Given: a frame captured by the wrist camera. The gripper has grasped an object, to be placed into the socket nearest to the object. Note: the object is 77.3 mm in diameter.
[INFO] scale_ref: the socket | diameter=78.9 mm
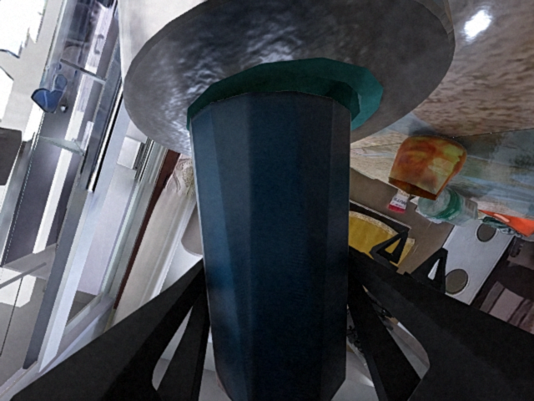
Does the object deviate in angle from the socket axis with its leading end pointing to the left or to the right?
right

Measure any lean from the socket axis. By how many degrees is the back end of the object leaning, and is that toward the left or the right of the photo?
4°, toward the left.

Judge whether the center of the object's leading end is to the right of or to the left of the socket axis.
left

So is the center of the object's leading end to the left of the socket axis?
yes

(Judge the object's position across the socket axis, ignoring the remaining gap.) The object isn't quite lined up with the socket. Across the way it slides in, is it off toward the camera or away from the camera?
toward

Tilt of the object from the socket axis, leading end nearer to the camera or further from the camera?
nearer

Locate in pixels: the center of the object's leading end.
(269,131)

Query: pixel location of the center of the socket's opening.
(281,126)

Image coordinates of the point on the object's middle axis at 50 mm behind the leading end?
(273,229)

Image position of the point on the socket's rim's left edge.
(208,137)

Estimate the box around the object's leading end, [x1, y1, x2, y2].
[188, 88, 350, 151]

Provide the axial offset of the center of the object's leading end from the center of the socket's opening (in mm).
4 mm

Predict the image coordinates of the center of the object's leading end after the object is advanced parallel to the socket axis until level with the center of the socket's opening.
(268,124)
